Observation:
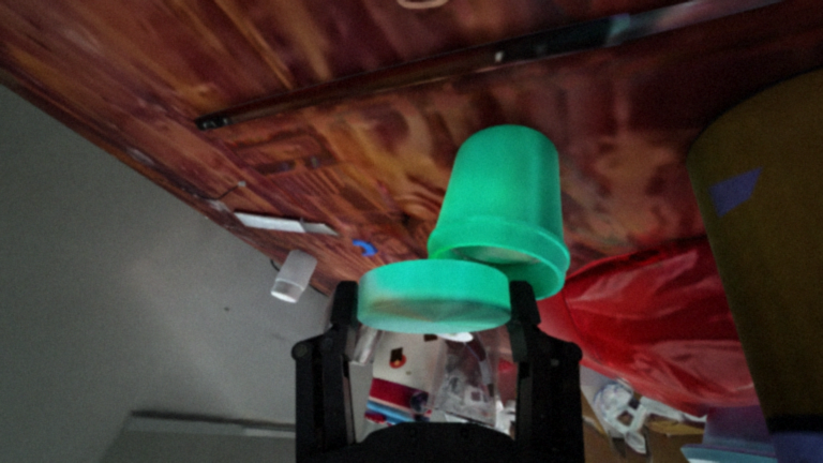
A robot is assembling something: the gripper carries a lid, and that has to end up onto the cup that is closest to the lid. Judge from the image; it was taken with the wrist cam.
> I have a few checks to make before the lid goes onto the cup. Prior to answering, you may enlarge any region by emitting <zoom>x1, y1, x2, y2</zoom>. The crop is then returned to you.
<zoom>190, 13, 640, 463</zoom>
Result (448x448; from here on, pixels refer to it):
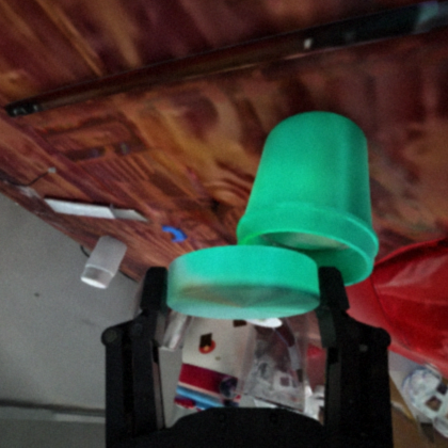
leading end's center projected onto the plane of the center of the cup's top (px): [246, 252]
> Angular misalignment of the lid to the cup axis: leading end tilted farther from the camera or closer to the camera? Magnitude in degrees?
4° closer
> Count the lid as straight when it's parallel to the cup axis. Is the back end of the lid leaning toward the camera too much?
No
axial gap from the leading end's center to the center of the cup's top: 10.5 mm
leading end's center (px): [241, 273]
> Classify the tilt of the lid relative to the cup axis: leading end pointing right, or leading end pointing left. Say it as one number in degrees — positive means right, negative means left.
-13
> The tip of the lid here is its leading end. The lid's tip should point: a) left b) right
b
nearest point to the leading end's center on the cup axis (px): [297, 284]
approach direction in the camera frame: [0.24, -0.83, 0.50]
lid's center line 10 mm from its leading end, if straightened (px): [236, 294]
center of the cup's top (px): [299, 262]
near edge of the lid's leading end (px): [239, 245]
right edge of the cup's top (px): [369, 276]
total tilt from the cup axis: 14°
